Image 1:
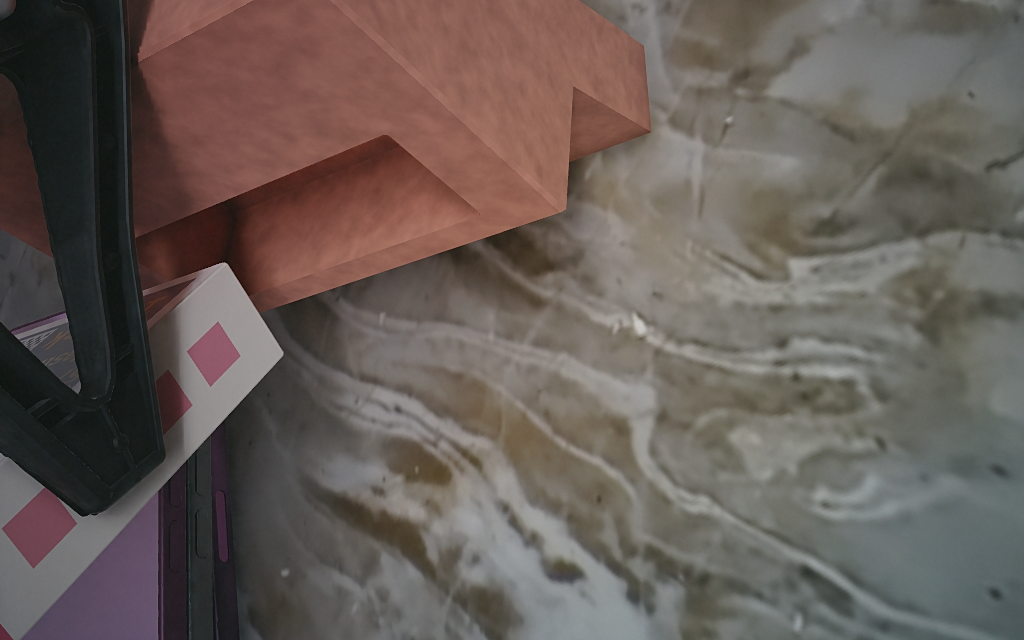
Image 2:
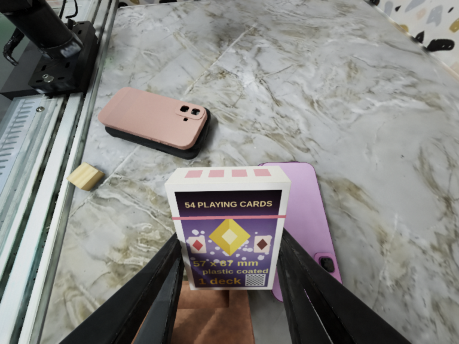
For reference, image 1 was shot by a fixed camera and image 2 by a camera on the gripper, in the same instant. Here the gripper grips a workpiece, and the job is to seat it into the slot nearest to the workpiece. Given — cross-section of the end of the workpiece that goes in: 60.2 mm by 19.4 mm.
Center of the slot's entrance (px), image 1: x=289, y=231
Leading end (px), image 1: x=142, y=343
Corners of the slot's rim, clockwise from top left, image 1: x=112, y=247, x=386, y=133, x=482, y=214, x=214, y=307
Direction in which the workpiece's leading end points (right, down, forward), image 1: [0.36, -0.53, 0.77]
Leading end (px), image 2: x=231, y=276
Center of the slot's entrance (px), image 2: x=187, y=295
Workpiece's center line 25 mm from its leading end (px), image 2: x=230, y=255
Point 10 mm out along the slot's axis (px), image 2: x=187, y=282
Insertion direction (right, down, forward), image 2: [0.03, 0.99, -0.10]
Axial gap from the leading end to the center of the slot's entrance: 14 mm
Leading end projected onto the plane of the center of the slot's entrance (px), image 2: x=231, y=294
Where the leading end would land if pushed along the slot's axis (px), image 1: x=158, y=281
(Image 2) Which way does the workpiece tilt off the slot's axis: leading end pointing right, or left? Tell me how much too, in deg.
4 deg right
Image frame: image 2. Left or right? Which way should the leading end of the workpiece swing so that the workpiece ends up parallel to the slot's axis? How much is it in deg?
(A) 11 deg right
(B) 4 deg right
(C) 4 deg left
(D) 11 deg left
C
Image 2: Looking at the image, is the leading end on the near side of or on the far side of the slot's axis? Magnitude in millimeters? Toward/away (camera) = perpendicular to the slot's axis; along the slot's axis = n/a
5 mm to the near side
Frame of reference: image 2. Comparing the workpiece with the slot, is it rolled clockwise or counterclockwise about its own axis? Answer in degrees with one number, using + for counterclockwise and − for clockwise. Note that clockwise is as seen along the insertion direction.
-1
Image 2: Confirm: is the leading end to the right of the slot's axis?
Yes
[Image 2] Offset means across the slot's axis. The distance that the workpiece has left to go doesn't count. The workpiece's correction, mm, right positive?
-34 mm
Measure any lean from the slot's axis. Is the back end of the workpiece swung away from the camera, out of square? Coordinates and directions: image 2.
No
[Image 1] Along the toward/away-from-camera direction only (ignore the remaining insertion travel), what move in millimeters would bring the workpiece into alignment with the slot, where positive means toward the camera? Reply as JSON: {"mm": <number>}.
{"mm": 28}
